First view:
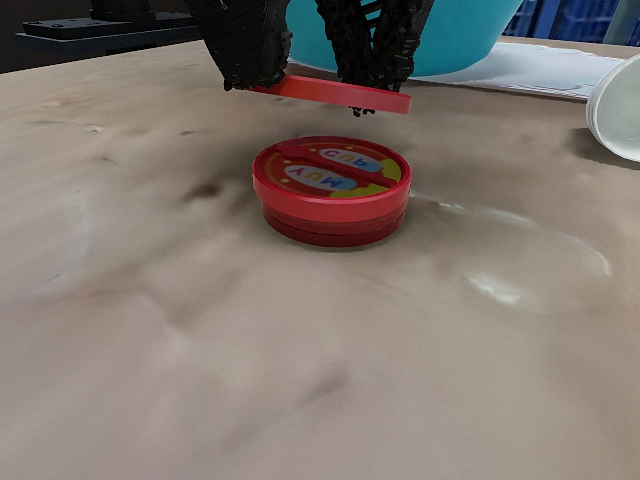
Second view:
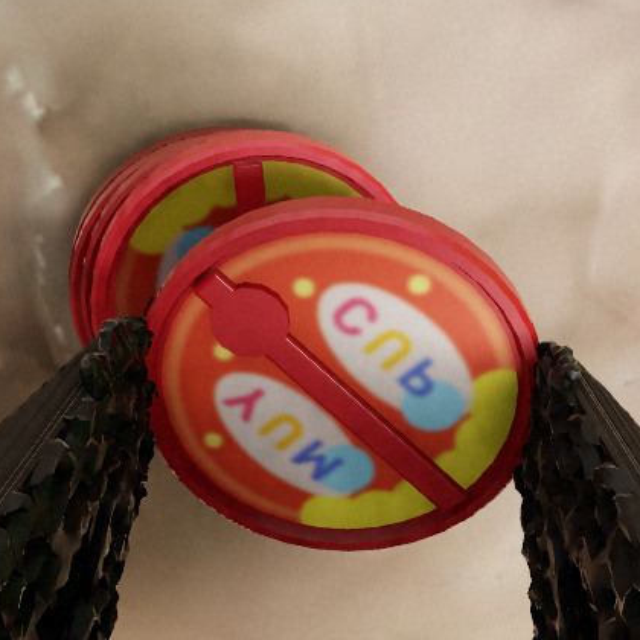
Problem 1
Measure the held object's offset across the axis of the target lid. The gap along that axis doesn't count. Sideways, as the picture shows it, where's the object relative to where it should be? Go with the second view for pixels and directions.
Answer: Too far right
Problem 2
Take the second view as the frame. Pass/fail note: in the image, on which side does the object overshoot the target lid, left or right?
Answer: Right
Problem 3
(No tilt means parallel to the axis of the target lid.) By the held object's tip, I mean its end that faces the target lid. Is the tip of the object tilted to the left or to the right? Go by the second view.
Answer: The tip is tilted to the right.
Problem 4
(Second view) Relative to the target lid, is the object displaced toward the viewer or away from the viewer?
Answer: Away from the viewer
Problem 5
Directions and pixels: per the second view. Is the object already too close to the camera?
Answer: No
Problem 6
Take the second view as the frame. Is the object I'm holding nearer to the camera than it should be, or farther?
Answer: It's farther than it should be.
